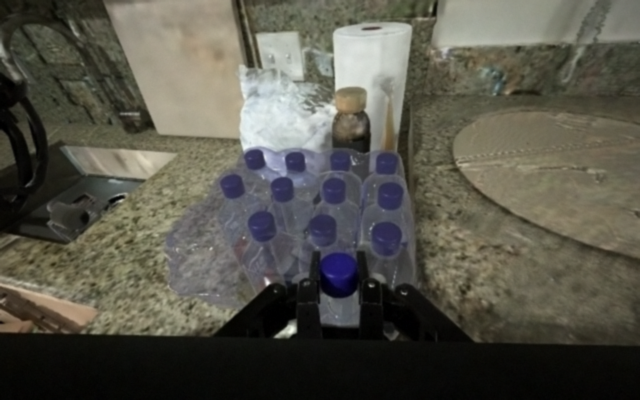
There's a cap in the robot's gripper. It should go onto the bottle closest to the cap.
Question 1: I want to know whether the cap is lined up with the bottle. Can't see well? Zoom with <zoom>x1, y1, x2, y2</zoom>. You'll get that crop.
<zoom>300, 240, 400, 340</zoom>
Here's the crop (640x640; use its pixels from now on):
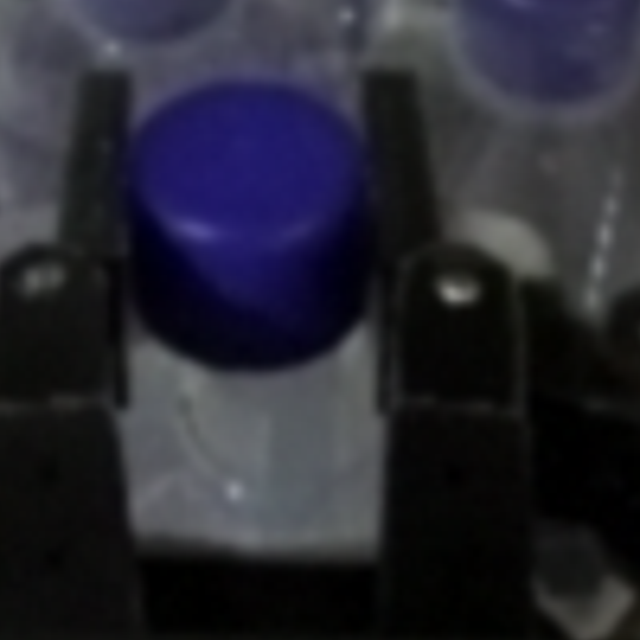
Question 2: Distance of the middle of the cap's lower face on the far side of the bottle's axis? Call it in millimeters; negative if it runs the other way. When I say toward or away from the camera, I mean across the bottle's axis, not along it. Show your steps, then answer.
Bottom at (250, 280), bottle at (275, 329)
Gap along the axis ≈ 8.1 mm
Pushed straight on, it lands at (252, 316)
Its miss has a component of 13.9 px to the far side
Scale that way ≈ 7.5 px/mm
Offset = 13.9 / 7.5 = 1.9 mm
So: 1.9
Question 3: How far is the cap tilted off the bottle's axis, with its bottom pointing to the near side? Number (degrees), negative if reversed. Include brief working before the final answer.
If it were straight, the cap would be seen about 31° from end-on
It's seen about 46° from end-on
Its back end leans 46 - 31 = 15° to the far side, so its bottom points to the near side
So: 15
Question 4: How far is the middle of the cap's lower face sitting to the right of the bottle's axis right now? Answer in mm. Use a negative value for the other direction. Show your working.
Bottom at (250, 280), bottle at (275, 329)
Gap along the axis ≈ 8.1 mm
Pushed straight on, it lands at (252, 316)
Its miss has a component of 22.3 px left
Scale that way ≈ 8.18 px/mm
Offset = 22.3 / 8.18 = 2.7 mm
So: -2.7
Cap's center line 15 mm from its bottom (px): (244, 182)
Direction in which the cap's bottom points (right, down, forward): [0.08, 0.90, 0.44]
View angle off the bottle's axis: 30 deg
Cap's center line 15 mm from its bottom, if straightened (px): (246, 208)
